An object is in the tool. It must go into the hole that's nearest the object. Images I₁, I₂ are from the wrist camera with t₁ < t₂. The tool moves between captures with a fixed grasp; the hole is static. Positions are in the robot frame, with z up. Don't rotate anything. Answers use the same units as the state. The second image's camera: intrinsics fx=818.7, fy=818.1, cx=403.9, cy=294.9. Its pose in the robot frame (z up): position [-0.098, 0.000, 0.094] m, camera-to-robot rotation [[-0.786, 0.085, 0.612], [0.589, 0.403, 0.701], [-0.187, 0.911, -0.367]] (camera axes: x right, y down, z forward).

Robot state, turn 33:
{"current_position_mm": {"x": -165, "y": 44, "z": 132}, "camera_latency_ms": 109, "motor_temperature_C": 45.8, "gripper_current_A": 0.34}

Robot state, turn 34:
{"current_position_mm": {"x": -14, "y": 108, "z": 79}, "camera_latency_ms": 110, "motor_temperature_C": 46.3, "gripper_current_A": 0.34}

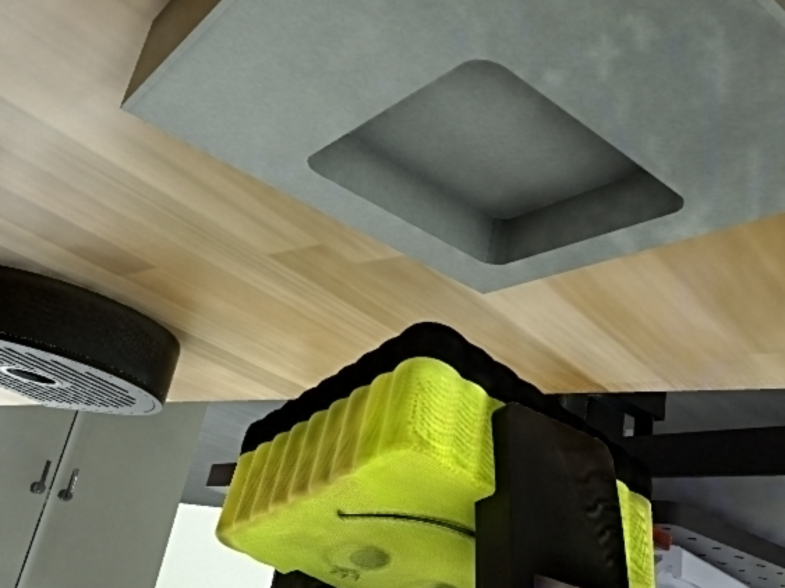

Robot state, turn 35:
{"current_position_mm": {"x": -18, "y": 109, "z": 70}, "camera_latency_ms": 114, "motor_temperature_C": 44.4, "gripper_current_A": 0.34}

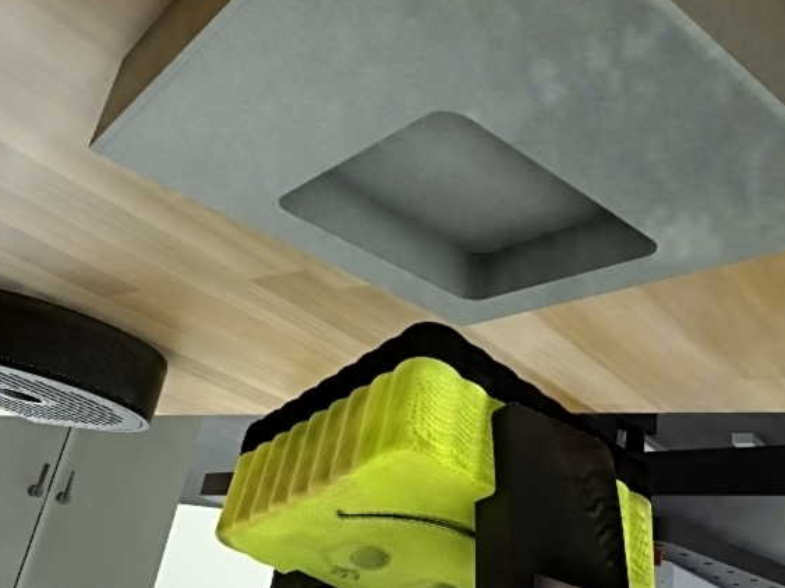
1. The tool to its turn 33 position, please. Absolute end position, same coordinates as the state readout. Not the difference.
{"x": -165, "y": 44, "z": 132}

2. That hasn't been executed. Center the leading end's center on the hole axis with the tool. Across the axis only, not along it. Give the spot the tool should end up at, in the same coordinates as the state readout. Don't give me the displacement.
{"x": -14, "y": 109, "z": 70}
